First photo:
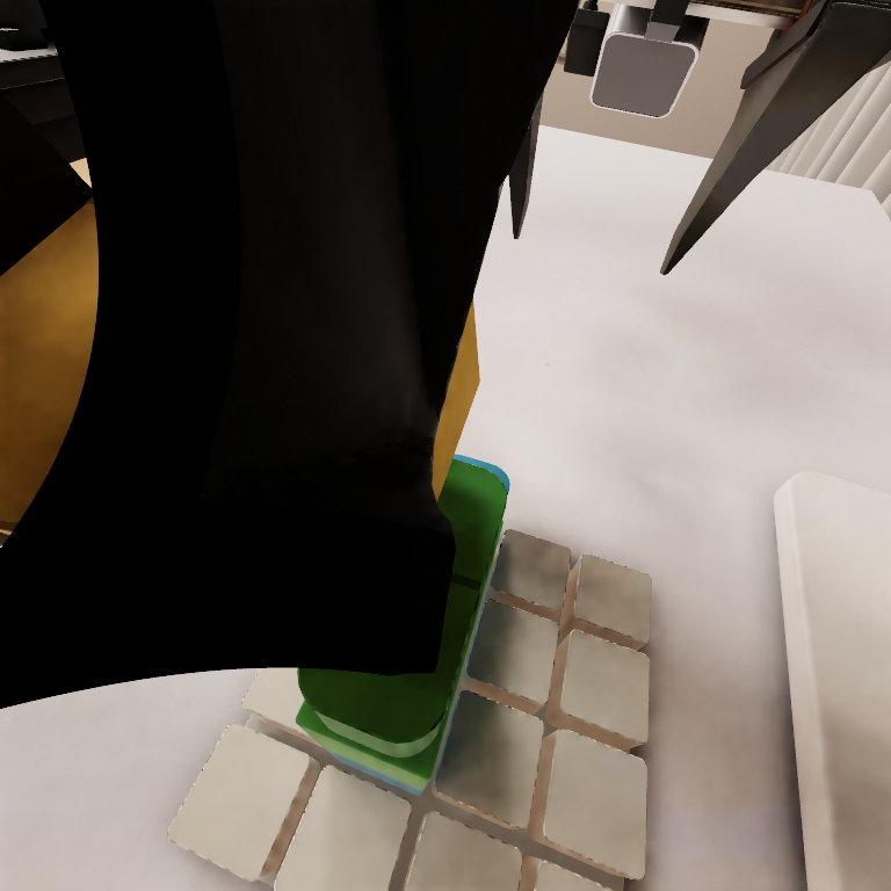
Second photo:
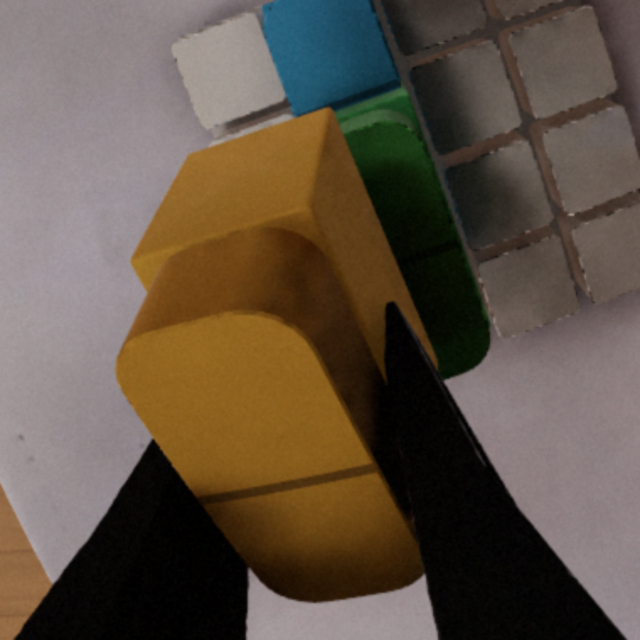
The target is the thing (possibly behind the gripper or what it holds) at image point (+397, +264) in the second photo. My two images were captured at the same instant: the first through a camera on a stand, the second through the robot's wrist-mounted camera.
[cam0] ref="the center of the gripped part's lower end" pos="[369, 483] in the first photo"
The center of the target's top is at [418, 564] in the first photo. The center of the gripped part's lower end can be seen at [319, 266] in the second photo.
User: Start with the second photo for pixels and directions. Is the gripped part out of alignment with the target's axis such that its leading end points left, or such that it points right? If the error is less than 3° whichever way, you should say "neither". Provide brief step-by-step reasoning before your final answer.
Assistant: Leading end at [319, 266]
50 mm back along its center line: [287, 449]
If it were straight, that would be at [300, 378]
The difference has a component of 14.6 px left
At about 7.08 px/mm, that's 14.6 / 7.08 = 2.1 mm
Its back end leans asin(2.1 / 50) = 2° that way, so its leading end points right
Answer: neither

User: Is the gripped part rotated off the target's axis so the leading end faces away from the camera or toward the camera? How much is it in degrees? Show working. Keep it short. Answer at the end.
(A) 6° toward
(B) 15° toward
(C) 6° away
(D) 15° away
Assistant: If it were straight, the gripped part would be seen about 18° from end-on
It's seen about 33° from end-on
Its back end leans 33 - 18 = 15° away from the camera, so its leading end points toward the camera
Answer: B

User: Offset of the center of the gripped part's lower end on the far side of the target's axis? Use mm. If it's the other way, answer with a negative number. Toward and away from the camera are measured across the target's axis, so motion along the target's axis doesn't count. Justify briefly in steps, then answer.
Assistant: The second photo: leading end at [319, 266], target at [397, 264]
The first photo: leading end at [369, 483], target at [418, 564]
Let g be the gap along the axis, d the offset away from the second photo's camera, and s the offset to the right in the second photo
s ≈ -15.8 mm
In the second photo it looks -1.5 mm out along the axis: 0.31 g + 0.94 d + 0.14 s = -1.5
In the first photo it looks 15.6 mm out along the axis: 0.43 g - 0.7 d - 0.57 s = 15.6
Solving: g = 10.8 mm, d = -2.8 mm
Answer: -2.8

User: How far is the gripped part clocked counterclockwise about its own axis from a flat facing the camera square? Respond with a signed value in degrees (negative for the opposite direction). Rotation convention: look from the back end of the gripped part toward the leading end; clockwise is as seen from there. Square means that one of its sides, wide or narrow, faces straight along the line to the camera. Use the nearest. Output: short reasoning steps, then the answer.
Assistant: Across its leading end, its midline runs from [251, 285] to [390, 245]
Square to the camera, that would run from [245, 253] to [393, 278]
So it's rolled about 30° counterclockwise
Answer: 30

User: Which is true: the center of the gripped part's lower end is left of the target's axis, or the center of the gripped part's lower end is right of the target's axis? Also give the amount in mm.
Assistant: Left, 15.8 mm

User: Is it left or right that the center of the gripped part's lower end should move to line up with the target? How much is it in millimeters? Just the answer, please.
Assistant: Right, 15.8 mm

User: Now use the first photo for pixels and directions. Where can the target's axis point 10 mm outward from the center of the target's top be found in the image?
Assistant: [419, 541]

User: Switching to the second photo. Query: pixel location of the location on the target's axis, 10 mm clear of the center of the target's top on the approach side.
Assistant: [399, 279]

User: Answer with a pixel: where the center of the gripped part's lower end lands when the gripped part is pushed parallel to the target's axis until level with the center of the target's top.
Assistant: [321, 250]

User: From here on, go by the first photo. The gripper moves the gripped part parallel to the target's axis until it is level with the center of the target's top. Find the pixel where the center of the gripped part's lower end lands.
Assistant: [372, 511]
